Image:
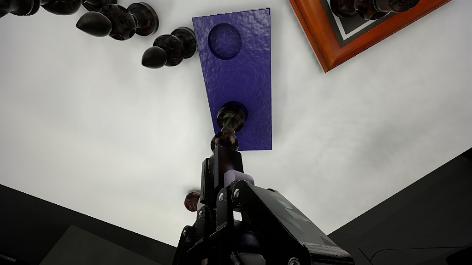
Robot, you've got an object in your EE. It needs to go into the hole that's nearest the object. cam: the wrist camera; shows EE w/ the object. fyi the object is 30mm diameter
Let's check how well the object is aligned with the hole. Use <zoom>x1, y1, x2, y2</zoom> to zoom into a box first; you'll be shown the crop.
<zoom>180, 80, 280, 180</zoom>
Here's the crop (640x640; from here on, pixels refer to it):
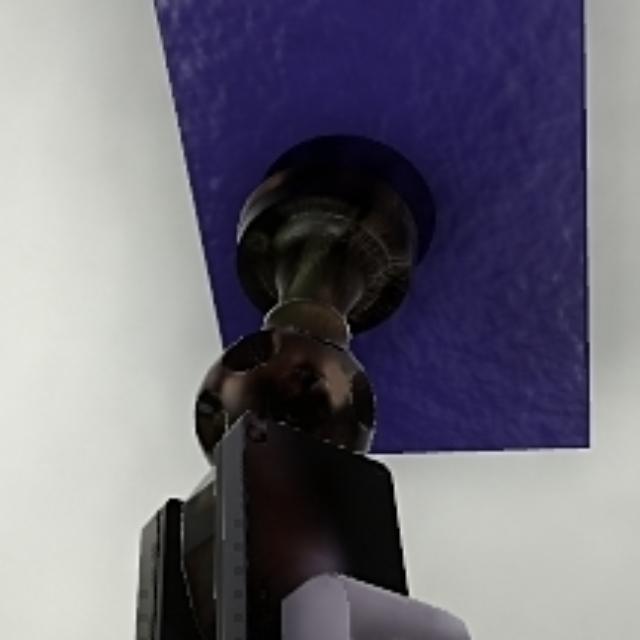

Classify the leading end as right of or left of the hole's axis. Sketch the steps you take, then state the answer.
Leading end at x=329, y=237, hole at x=344, y=217
Gap along the axis ≈ 8.1 mm
Pushed straight in, it lands at x=334, y=214
Its miss has a component of 11.3 px left
Scale that way ≈ 5.8 px/mm
Offset = 11.3 / 5.8 = 1.9 mm
Answer: Left

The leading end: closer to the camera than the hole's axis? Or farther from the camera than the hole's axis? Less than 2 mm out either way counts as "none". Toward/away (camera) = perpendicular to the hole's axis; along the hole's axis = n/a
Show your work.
Leading end at x=329, y=237, hole at x=344, y=217
Gap along the axis ≈ 8.1 mm
Pushed straight in, it lands at x=334, y=214
Its miss has a component of 0.6 px closer to the camera
Scale that way ≈ 5.09 px/mm
Offset = 0.6 / 5.09 = 0.1 mm
Answer: none

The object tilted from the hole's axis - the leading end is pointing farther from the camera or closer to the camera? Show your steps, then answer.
If it were straight, the object would be seen about 30° from end-on
It's seen about 35° from end-on
Its back end leans 35 - 30 = 5° farther from the camera, so its leading end points closer to the camera
Answer: Closer

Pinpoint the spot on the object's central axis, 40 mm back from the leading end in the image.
x=297, y=394

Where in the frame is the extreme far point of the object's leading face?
x=314, y=305

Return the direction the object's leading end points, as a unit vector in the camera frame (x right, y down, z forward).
[0.09, -0.62, 0.78]

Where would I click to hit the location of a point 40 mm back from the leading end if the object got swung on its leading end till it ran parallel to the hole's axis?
x=298, y=373
